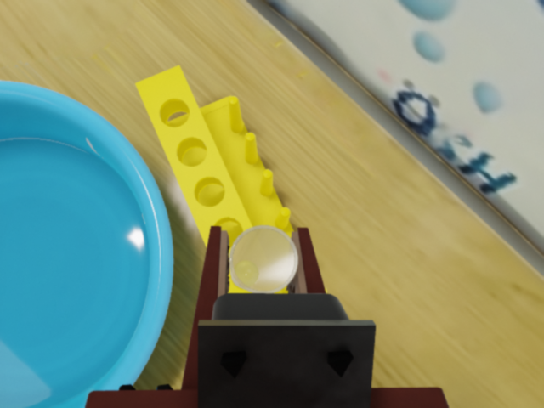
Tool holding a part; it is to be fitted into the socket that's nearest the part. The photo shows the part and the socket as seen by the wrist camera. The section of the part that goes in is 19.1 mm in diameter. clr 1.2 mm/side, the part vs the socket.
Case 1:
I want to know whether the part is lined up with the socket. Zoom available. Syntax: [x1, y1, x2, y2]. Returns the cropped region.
[200, 230, 300, 330]
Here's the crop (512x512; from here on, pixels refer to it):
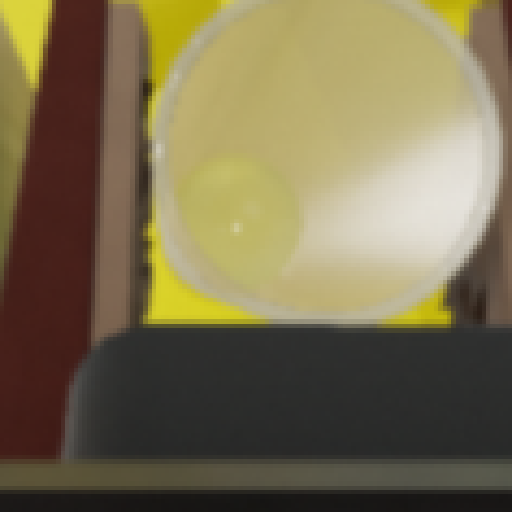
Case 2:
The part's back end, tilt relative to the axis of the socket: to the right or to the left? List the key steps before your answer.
Leading end at [232, 225]
50 mm back along its center line: [243, 216]
If it were straight, that would be at [221, 218]
The difference has a component of 22.7 px to the right
At about 8.82 px/mm, that's 22.7 / 8.82 = 2.6 mm
Its back end leans asin(2.6 / 50) = 3° that way, so its leading end points to the left
=> Right
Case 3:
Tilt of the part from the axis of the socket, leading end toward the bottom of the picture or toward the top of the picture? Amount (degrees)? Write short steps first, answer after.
Leading end at [232, 225]
50 mm back along its center line: [243, 216]
If it were straight, that would be at [221, 218]
The difference has a component of 2.4 px toward the top of the picture
At about 8.97 px/mm, that's 2.4 / 8.97 = 0.3 mm
Its back end leans asin(0.3 / 50) = 0° that way
=> 0 degrees
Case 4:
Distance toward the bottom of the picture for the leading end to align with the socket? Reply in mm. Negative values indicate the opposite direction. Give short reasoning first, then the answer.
Leading end at [232, 225], socket at [236, 225]
Gap along the axis ≈ 5.3 mm
Pushed straight in, it lands at [233, 226]
Its miss has a component of 0.2 px toward the bottom of the picture
Scale that way ≈ 7.54 px/mm
Offset = 0.2 / 7.54 = 0.0 mm
=> 0.0
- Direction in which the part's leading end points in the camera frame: [-0.08, 0.16, 0.98]
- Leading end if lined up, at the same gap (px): [235, 225]
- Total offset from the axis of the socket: 0.4 mm
